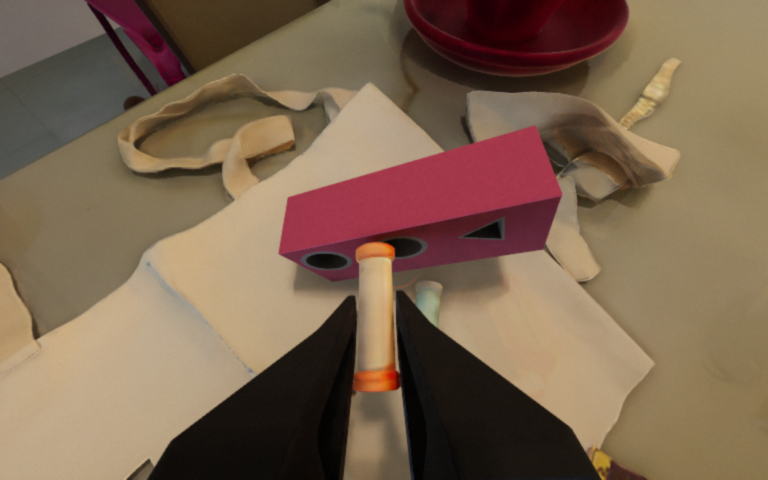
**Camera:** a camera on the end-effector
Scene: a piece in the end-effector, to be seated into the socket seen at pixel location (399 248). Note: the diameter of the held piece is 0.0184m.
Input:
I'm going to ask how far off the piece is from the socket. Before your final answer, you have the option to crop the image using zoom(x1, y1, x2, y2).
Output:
zoom(240, 140, 550, 450)
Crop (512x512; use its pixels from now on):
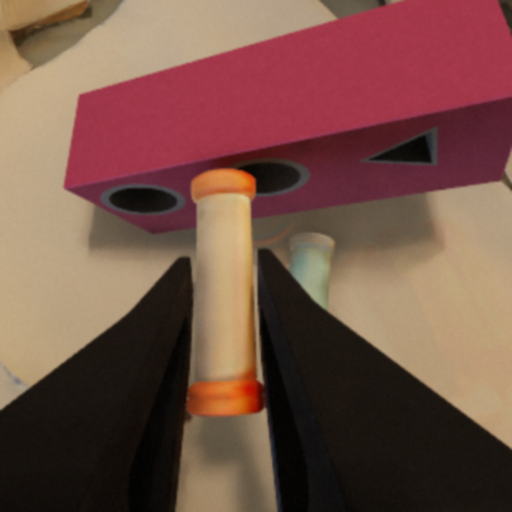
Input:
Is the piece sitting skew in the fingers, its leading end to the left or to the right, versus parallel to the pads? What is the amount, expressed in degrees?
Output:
left, 0.3 deg
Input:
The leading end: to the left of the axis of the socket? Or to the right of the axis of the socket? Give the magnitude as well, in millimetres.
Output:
left, 12.2 mm
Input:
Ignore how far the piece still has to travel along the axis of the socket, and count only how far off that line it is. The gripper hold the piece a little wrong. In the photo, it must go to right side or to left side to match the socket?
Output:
Right side
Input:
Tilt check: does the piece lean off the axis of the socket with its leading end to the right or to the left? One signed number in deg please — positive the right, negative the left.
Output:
-0.3
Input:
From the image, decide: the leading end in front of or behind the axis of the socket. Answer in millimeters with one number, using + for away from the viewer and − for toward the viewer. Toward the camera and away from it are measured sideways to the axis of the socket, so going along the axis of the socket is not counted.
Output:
-16.6
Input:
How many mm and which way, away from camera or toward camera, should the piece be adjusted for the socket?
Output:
16.6 mm away from the camera.
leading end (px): [223, 179]
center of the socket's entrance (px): [263, 179]
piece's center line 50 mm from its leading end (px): [226, 373]
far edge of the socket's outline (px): [262, 193]
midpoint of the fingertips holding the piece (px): [224, 272]
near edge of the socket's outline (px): [264, 162]
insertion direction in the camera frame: [-0.02, -0.90, 0.44]
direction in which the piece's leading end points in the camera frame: [-0.03, -0.91, 0.42]
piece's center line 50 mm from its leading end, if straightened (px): [224, 373]
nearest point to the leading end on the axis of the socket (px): [264, 200]
